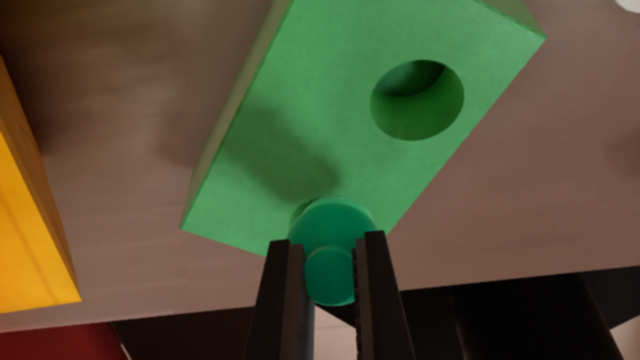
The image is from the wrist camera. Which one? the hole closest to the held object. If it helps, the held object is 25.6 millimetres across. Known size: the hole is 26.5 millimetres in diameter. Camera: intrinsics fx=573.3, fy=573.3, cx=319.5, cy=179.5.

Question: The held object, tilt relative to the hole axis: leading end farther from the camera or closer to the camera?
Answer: Farther
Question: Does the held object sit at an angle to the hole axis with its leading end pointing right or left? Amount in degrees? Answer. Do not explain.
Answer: Right, 3°
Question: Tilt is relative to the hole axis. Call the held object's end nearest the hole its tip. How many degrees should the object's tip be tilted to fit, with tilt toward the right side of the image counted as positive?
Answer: -3°
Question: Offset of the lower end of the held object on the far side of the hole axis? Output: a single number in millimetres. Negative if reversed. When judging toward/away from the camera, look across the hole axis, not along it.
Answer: -15.1
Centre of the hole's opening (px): [328, 226]
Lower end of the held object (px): [336, 234]
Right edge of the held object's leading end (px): [377, 233]
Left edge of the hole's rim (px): [288, 228]
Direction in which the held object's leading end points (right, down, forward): [0.06, -0.14, 0.99]
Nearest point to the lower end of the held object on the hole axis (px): [330, 270]
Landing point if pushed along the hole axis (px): [333, 191]
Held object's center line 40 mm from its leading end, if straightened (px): [344, 354]
